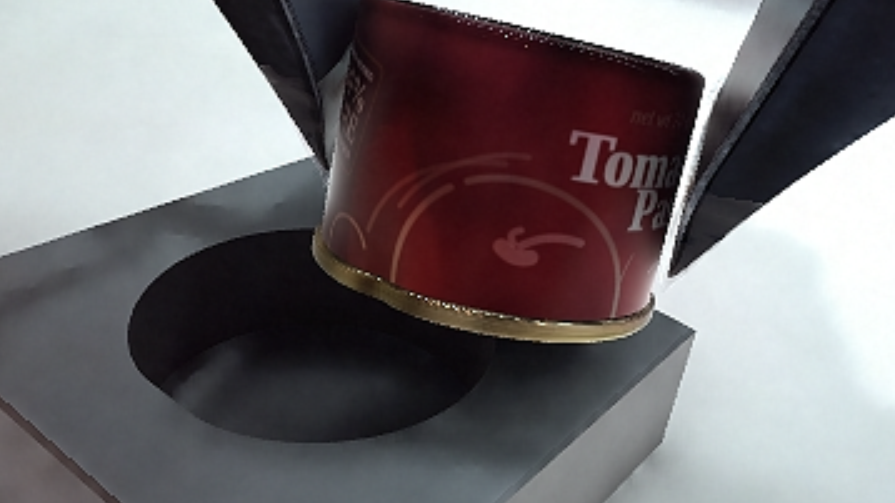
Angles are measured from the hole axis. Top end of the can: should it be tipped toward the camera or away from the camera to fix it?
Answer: toward
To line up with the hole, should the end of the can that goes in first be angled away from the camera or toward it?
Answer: away
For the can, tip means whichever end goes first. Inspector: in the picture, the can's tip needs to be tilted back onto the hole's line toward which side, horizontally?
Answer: Right
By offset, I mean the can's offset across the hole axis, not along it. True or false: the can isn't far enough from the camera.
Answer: False
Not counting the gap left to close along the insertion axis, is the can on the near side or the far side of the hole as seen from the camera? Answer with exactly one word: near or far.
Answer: far
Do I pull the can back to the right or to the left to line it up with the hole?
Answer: left
